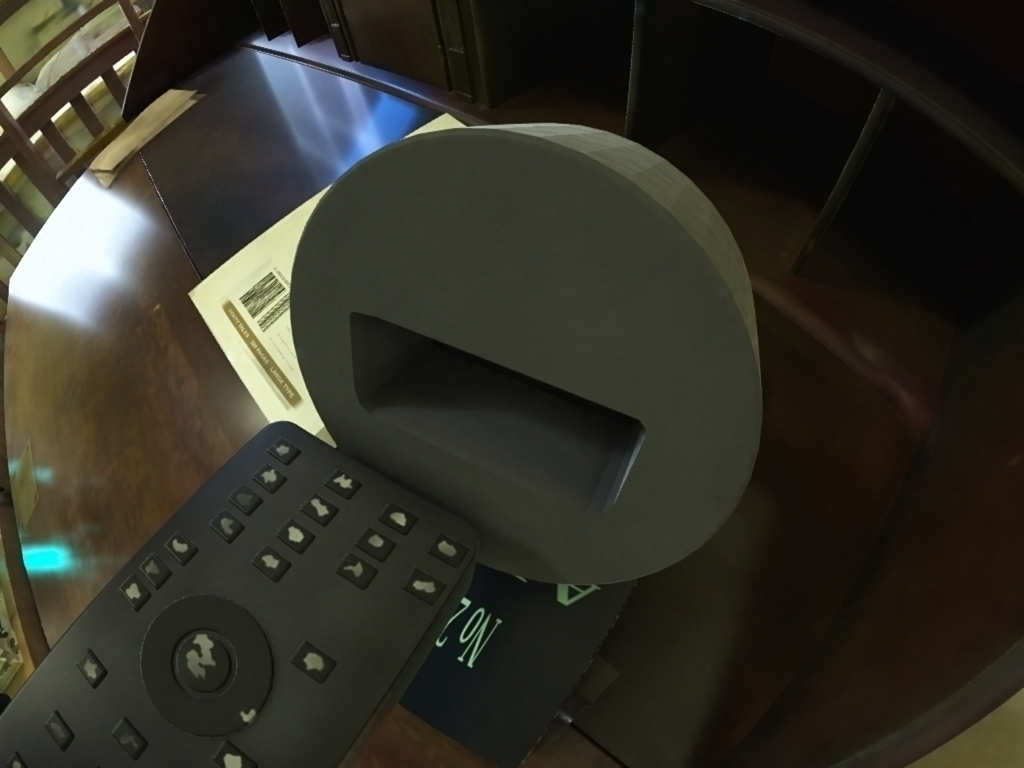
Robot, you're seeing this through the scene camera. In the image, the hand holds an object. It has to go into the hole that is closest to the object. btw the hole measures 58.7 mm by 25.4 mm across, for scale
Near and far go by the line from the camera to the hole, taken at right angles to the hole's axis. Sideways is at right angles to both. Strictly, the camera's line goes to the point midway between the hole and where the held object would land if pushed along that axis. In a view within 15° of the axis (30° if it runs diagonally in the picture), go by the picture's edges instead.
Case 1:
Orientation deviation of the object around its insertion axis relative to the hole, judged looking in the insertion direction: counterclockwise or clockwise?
clockwise
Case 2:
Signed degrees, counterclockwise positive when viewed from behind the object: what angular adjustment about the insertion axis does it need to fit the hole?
+3
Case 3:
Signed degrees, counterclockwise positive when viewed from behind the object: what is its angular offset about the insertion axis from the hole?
-3
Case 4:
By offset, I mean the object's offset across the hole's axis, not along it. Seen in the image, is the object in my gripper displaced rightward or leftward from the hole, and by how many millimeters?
Leftward, 4 mm
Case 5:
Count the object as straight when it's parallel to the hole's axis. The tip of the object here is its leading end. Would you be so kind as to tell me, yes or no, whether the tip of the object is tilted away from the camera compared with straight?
No
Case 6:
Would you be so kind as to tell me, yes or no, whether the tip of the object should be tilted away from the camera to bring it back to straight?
Yes
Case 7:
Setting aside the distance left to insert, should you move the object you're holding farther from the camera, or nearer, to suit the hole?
Nearer
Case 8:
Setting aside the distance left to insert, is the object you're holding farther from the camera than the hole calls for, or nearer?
Farther
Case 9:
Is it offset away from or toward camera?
Away
